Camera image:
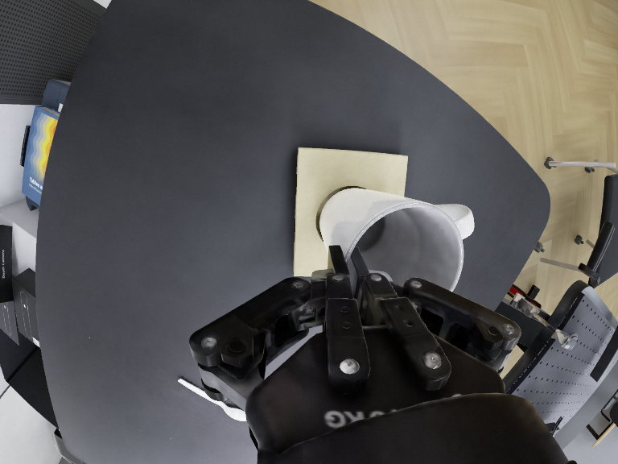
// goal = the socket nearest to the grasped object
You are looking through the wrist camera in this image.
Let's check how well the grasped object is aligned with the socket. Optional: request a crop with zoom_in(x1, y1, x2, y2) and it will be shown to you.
zoom_in(280, 140, 440, 300)
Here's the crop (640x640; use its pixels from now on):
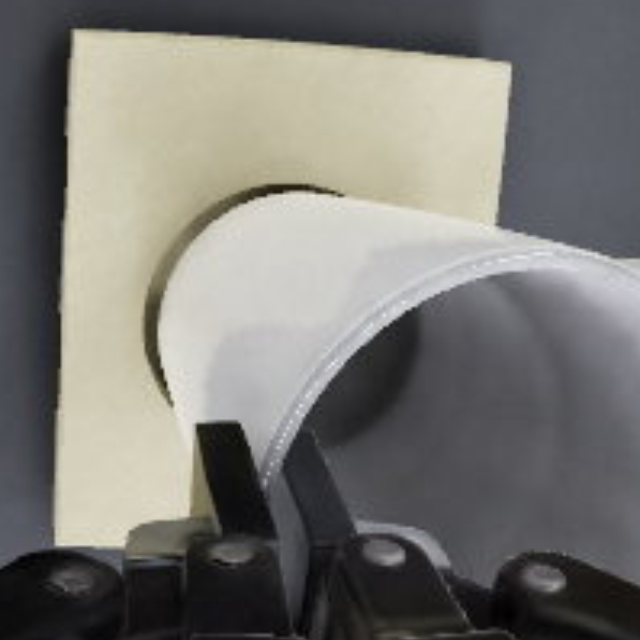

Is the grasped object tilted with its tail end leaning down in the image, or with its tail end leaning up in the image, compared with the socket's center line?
up

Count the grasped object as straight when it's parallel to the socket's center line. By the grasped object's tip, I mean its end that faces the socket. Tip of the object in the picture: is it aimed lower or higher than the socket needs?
lower

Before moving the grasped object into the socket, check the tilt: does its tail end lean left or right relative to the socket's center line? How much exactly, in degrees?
right, 2 degrees

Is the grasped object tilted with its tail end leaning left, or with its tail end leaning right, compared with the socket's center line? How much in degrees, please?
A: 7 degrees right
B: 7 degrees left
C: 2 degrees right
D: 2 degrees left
C

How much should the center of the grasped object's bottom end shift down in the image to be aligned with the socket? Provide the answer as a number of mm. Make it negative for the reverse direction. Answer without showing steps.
0.8

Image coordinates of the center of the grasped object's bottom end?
[291, 326]

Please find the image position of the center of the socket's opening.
[283, 324]

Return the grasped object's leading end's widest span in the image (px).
267 px

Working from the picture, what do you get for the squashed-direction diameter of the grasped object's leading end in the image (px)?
250 px

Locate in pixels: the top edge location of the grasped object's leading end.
[295, 191]

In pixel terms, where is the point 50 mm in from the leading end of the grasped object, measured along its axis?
[352, 382]

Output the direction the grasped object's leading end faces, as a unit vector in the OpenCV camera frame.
[-0.11, -0.27, 0.96]

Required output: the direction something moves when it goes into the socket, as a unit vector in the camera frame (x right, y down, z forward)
[-0.07, -0.31, 0.95]

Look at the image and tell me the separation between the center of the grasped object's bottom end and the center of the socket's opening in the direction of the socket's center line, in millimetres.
5.4 mm

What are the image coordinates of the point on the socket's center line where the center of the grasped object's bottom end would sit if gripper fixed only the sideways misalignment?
[288, 329]

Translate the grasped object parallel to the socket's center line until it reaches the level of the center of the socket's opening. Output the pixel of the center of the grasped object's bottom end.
[286, 321]
